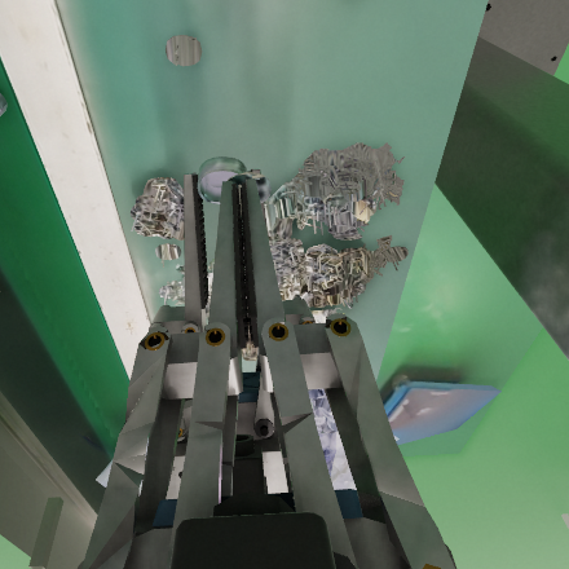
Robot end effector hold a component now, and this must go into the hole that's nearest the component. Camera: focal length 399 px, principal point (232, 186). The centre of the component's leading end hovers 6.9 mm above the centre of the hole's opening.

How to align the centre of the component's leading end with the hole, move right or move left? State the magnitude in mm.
left, 12.7 mm

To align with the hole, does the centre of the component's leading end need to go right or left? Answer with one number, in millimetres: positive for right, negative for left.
-12.7

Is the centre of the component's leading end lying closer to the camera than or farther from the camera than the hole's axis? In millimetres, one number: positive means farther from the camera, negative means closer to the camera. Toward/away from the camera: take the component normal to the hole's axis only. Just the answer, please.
-3.0

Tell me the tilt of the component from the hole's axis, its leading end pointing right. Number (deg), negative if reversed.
0.6
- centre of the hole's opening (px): (222, 187)
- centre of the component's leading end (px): (247, 189)
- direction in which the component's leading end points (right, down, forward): [-0.02, -0.57, 0.82]
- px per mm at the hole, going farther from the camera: 1.5
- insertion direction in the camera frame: [-0.03, -0.58, 0.81]
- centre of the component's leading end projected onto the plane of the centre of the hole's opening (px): (246, 181)
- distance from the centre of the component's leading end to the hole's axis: 13.1 mm
